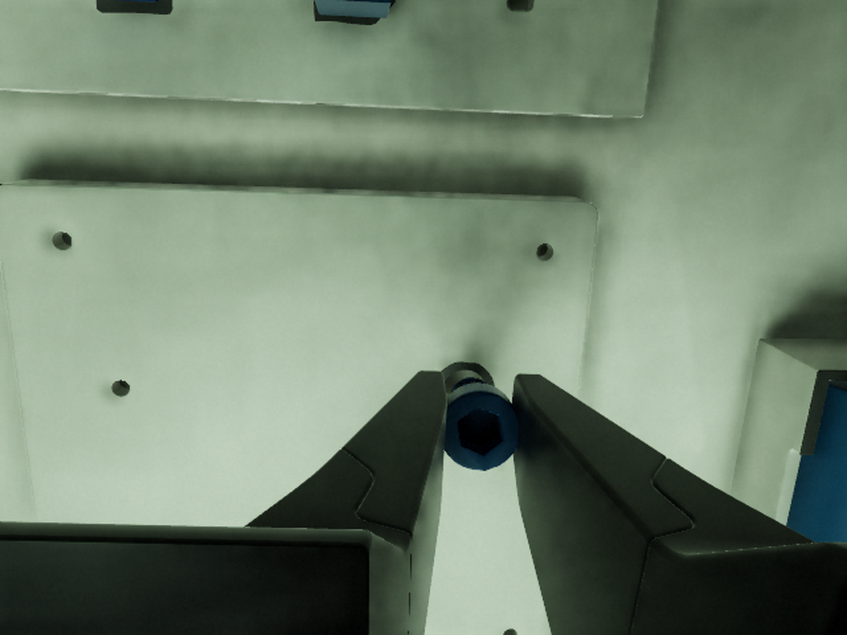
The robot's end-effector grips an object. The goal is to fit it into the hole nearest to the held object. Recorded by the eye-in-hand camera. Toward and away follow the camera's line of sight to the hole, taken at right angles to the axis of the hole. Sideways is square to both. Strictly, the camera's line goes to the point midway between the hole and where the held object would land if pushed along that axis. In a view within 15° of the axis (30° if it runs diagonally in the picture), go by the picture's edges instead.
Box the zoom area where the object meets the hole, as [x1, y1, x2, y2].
[410, 370, 590, 550]
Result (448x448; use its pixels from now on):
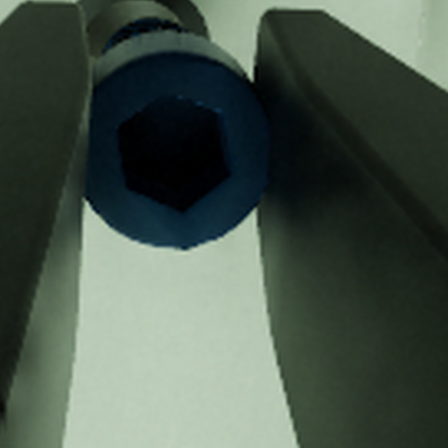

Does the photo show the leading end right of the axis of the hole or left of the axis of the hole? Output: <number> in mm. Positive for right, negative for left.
0.8

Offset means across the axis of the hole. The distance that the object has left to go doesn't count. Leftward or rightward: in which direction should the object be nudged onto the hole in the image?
Leftward

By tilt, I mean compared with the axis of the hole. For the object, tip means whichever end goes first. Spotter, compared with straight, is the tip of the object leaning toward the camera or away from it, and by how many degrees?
Away from the camera, 14°

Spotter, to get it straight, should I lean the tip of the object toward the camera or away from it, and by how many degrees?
Toward the camera, 14°

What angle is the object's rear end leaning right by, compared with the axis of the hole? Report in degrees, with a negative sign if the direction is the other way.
-2

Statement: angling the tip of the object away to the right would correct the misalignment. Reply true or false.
false

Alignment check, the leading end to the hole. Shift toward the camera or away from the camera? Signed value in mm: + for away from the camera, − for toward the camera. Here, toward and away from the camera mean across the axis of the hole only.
0.5

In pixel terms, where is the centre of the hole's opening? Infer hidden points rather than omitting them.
(133, 50)

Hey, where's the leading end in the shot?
(151, 67)

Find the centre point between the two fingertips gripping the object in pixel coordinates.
(148, 78)

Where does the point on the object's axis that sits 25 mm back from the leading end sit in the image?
(170, 140)

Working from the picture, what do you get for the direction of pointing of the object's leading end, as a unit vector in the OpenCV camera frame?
[0.02, -0.07, 1.00]

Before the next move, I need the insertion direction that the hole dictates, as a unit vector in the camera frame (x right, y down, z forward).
[-0.09, -0.28, 0.96]

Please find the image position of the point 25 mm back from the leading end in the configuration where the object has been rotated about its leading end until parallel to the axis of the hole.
(212, 217)

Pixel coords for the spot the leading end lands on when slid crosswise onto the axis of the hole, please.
(143, 75)

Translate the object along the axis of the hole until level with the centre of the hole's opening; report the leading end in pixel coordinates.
(141, 42)
